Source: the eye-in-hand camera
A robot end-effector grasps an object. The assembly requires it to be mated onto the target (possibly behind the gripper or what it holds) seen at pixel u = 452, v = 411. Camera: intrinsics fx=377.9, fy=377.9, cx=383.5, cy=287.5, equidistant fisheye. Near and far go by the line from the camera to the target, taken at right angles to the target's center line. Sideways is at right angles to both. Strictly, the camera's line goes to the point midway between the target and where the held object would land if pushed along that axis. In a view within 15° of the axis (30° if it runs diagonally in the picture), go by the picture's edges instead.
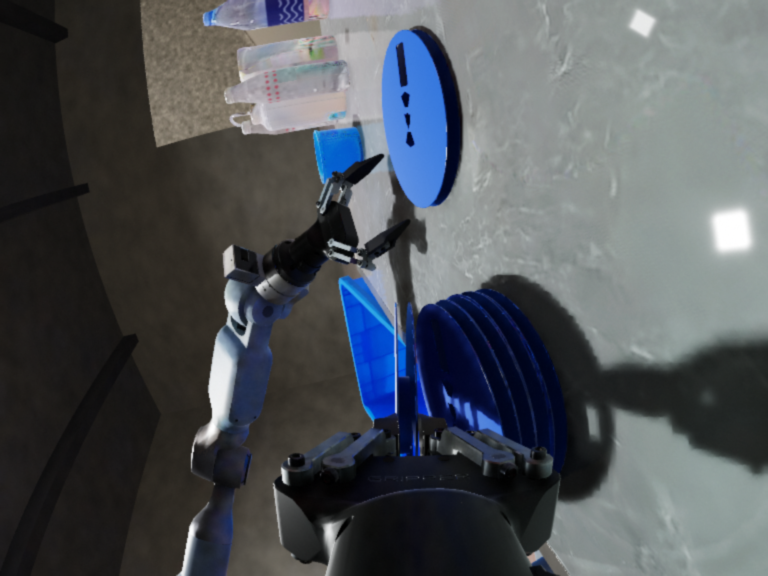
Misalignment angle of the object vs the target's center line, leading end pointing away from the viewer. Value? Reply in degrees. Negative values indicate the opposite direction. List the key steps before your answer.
If it were straight, the object would be seen about 80° from end-on
It's seen about 87° from end-on
Its back end leans 87 - 80 = 7° away from the viewer, so its leading end points toward the viewer
Final answer: -7

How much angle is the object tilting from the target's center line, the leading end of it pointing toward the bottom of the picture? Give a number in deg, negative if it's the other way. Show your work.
Leading end at (410, 415)
10 mm back along its center line: (398, 415)
If it were straight, that would be at (398, 418)
The difference has a component of 3.4 px toward the top of the picture
At about 1.26 px/mm, that's 3.4 / 1.26 = 2.7 mm
Its back end leans asin(2.7 / 10) = 16° that way, so its leading end points toward the bottom of the picture
Final answer: +16
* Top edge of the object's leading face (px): (408, 307)
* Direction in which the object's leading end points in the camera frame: [1.00, -0.01, -0.02]
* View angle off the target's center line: 74°
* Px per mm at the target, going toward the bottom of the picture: 1.2
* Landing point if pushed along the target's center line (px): (450, 402)
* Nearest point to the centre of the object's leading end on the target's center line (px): (413, 423)
